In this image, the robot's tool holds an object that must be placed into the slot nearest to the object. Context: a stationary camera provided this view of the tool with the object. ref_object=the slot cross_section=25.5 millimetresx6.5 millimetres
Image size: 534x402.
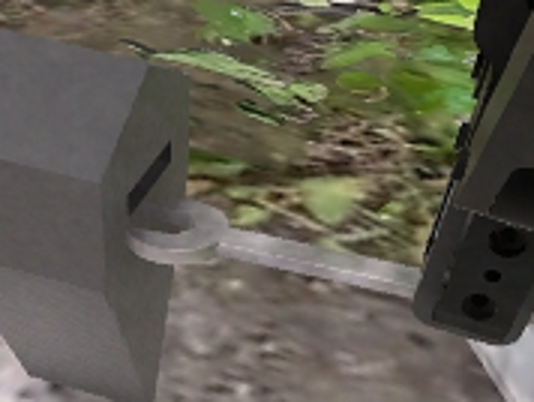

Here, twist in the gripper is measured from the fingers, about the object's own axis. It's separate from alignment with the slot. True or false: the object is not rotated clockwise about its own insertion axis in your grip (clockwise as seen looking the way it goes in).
False

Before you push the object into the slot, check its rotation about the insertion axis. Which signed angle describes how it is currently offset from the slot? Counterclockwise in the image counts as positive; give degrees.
-8°

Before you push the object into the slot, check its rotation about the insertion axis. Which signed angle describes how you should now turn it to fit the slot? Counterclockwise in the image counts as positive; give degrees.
+8°

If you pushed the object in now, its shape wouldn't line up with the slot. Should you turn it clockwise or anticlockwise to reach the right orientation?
Turn it anticlockwise.

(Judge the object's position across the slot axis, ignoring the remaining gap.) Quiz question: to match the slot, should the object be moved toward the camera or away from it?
Away from it

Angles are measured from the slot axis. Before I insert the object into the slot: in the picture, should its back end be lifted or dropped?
Dropped

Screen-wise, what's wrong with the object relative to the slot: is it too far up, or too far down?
It's too far down on the screen.

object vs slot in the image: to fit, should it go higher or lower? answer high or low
high

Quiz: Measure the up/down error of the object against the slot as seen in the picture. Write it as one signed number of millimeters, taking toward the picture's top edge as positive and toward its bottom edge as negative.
-10.4 mm
